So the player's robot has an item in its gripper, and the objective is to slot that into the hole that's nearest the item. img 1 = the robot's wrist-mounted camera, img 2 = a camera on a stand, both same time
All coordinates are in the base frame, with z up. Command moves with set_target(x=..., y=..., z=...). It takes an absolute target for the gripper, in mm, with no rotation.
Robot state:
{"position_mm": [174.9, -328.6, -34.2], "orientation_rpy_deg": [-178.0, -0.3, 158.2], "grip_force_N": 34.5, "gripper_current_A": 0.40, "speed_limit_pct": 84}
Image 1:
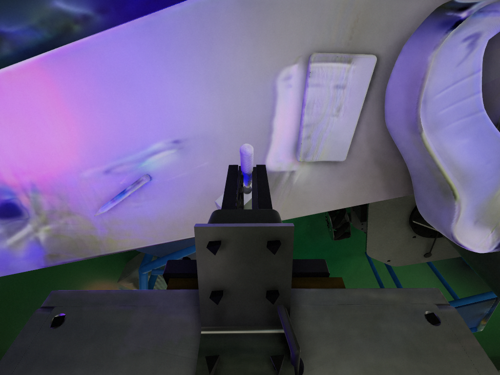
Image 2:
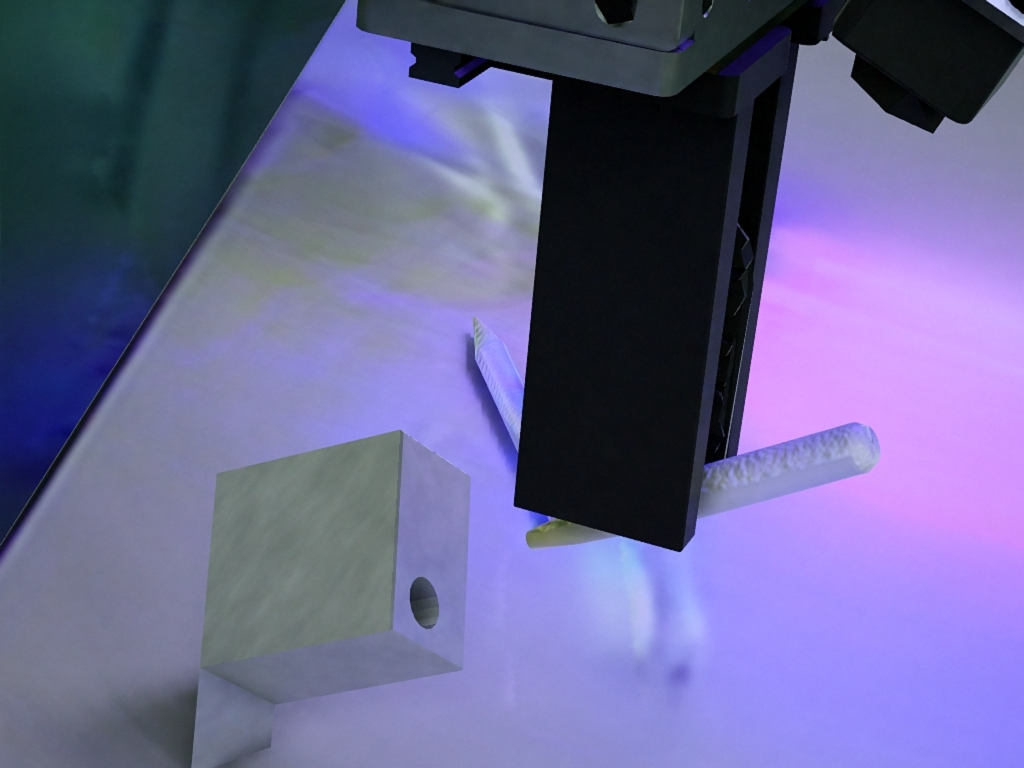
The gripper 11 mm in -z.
set_target(x=174.9, y=-328.6, z=-45.2)
